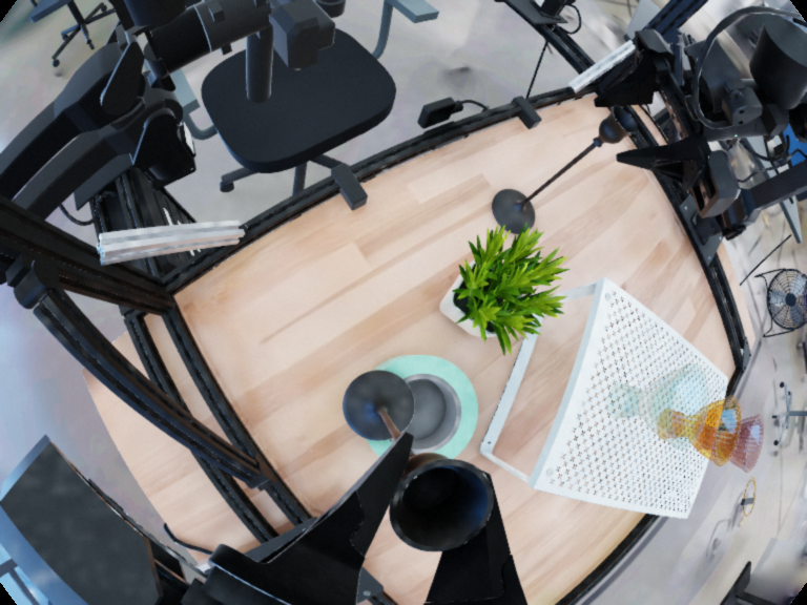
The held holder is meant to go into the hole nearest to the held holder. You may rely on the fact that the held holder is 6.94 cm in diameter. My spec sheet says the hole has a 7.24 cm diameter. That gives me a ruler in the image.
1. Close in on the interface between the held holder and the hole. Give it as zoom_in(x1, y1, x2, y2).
zoom_in(260, 310, 550, 600)
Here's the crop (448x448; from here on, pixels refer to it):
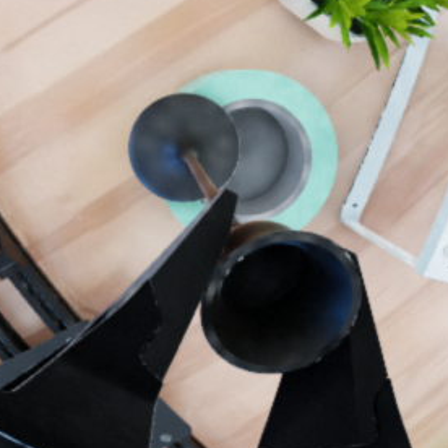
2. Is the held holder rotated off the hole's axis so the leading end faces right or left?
right
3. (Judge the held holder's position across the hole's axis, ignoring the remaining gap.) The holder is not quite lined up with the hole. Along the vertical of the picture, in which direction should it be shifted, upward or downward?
Downward
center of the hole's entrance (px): (251, 162)
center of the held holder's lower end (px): (184, 147)
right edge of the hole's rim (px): (304, 159)
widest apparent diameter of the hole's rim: 112 px
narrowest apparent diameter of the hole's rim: 106 px
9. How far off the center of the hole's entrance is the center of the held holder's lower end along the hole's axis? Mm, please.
Unclear from this far: probably 0 to 22 mm. A closer look would help.
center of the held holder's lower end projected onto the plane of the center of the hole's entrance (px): (183, 147)
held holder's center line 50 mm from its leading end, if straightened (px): (194, 161)
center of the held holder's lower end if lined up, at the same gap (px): (252, 162)
